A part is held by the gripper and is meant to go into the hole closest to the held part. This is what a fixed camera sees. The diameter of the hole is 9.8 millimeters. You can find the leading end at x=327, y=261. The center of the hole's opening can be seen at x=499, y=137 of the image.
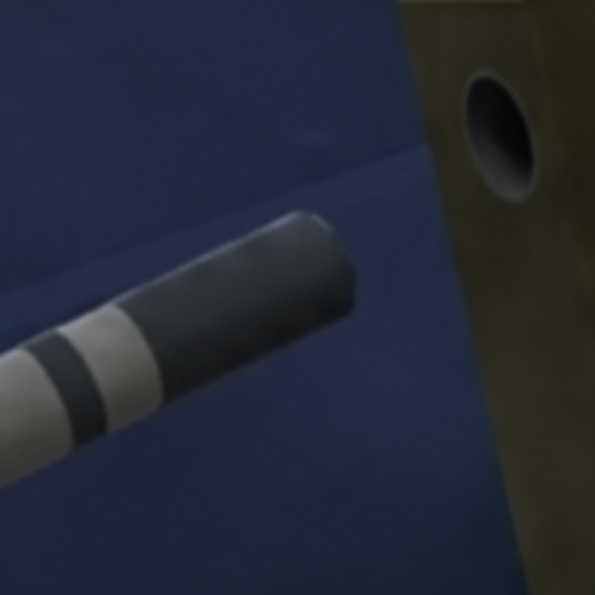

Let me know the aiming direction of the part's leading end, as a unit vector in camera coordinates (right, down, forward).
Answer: [0.88, -0.42, 0.24]
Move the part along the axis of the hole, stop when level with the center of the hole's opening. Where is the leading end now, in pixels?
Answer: x=493, y=207
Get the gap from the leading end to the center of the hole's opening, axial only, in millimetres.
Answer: 14.7
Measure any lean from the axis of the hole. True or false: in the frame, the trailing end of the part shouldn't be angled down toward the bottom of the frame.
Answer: True
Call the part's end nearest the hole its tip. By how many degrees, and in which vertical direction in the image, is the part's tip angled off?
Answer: 7° up
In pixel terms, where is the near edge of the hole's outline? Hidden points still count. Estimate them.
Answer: x=527, y=127
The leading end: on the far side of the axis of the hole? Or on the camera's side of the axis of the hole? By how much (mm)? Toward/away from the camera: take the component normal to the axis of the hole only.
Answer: 4.6 mm to the far side
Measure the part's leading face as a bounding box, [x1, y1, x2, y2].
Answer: [294, 208, 362, 314]
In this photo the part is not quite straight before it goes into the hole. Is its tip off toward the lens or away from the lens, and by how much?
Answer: Away from the lens, 3°
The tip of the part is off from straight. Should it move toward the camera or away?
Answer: toward
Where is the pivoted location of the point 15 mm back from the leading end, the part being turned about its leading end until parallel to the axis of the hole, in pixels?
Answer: x=153, y=319
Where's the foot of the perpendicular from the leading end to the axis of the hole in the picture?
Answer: x=329, y=192
